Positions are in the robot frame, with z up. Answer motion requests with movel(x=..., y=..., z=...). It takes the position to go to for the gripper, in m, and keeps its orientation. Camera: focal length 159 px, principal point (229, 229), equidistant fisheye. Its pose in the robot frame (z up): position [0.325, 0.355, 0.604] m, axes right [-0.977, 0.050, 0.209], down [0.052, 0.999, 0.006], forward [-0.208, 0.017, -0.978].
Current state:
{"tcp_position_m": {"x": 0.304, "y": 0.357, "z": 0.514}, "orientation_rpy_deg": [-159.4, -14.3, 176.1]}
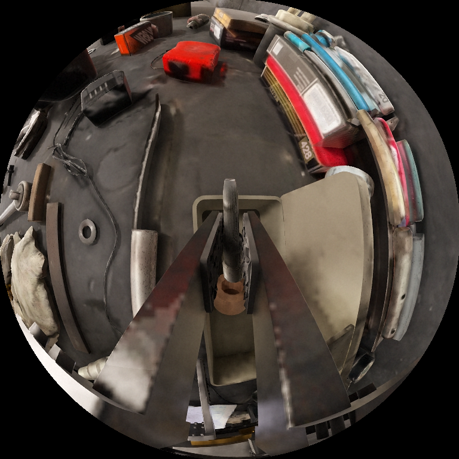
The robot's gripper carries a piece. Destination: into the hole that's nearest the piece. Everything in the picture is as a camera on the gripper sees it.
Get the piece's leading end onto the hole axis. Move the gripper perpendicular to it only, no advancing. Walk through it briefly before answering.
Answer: Now at {"x": 0.304, "y": 0.357, "z": 0.514}
Move by {"x": -0.001, "y": -0.002, "z": -0.003}
x: 0.304 - 0.001 = 0.303
y: 0.357 - 0.002 = 0.355
z: 0.514 - 0.003 = 0.511
=> movel(x=0.303, y=0.355, z=0.511)
